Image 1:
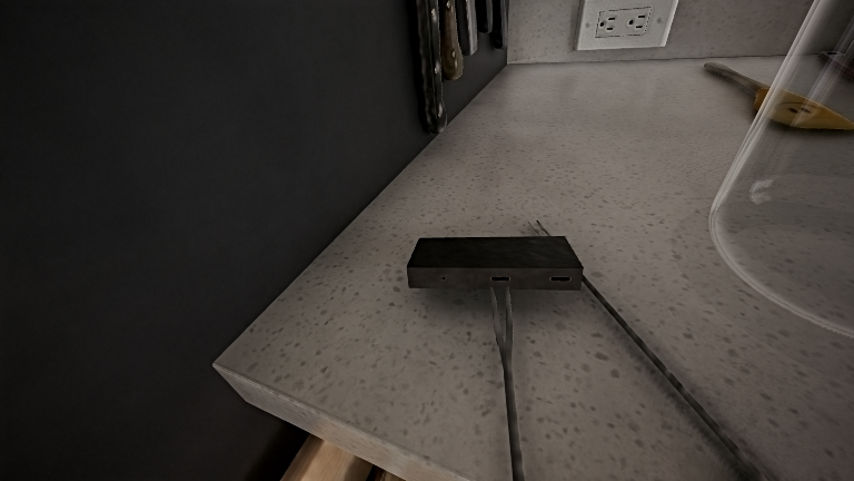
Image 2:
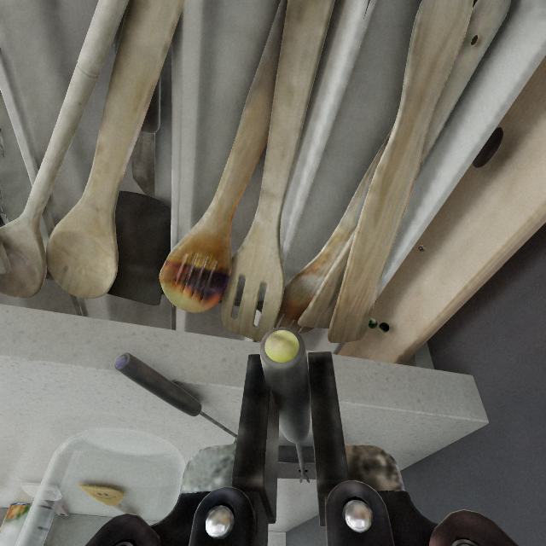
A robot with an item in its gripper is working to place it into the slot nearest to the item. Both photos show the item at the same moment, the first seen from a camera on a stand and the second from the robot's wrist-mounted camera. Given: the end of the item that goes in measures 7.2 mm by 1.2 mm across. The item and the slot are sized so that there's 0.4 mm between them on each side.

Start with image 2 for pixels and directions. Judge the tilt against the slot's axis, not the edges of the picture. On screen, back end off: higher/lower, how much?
Higher, 10°
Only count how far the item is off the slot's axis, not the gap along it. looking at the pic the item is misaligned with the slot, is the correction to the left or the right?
to the left
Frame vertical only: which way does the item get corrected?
Toward the top
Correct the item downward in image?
No
